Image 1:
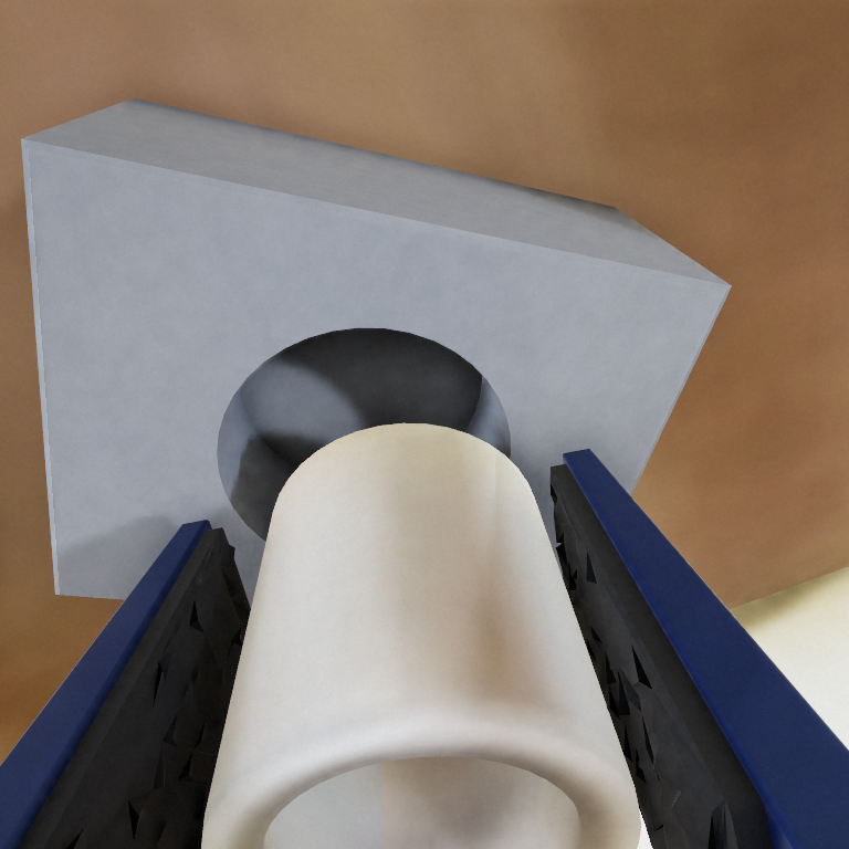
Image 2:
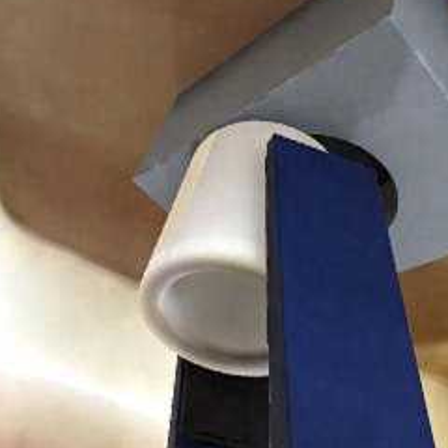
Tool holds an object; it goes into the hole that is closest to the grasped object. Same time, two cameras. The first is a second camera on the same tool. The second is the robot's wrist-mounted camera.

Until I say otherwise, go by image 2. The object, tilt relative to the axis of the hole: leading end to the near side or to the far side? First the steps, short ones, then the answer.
If it were straight, the object would be seen about 43° from end-on
It's seen about 41° from end-on
Its rear end leans 43 - 41 = 2° to the near side, so its leading end points to the far side
Answer: Far side
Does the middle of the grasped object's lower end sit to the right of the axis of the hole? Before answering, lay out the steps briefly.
Leading end at (265, 184), hole at (316, 198)
Gap along the axis ≈ 1.0 mm
Pushed straight in, it lands at (266, 182)
Its miss has a component of 53.2 px left
Scale that way ≈ 3.66 px/mm
Offset = 53.2 / 3.66 = 14.5 mm
Answer: No
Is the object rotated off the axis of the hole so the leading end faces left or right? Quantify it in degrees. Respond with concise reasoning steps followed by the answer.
Leading end at (265, 184)
30 mm back along its center line: (243, 263)
If it were straight, that would be at (239, 265)
The difference has a component of 3.9 px right
At about 4.15 px/mm, that's 3.9 / 4.15 = 0.9 mm
Its rear end leans asin(0.9 / 30) = 2° that way, so its leading end points left
Answer: Left, 2°
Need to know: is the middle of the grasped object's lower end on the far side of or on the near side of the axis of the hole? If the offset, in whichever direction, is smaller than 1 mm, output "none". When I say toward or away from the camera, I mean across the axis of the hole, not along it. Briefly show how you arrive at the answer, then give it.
Image 2: leading end at (265, 184), hole at (316, 198)
Image 1: leading end at (406, 534), hole at (367, 463)
Let g be the gap along the axis, d the offset away from image 2's camera, and s the offset to the right in image 2
s ≈ -14.5 mm
In image 2 it looks -0.9 mm out along the axis: 0.68 g + 0.73 d + 0.05 s = -0.9
In image 1 it looks 11.7 mm out along the axis: 0.57 g - 0.37 d - 0.73 s = 11.7
Solving: g = 1.1 mm, d = -1.3 mm
Answer: Near side
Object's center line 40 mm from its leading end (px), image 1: (420, 781)
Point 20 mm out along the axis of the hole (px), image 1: (373, 556)
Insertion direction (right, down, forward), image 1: [-0.11, -0.52, 0.85]
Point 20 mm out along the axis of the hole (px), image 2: (304, 251)
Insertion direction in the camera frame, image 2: [0.25, -0.71, 0.66]
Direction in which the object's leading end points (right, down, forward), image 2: [0.22, -0.70, 0.69]
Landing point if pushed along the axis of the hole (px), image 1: (405, 530)
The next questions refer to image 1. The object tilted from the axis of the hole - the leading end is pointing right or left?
Right
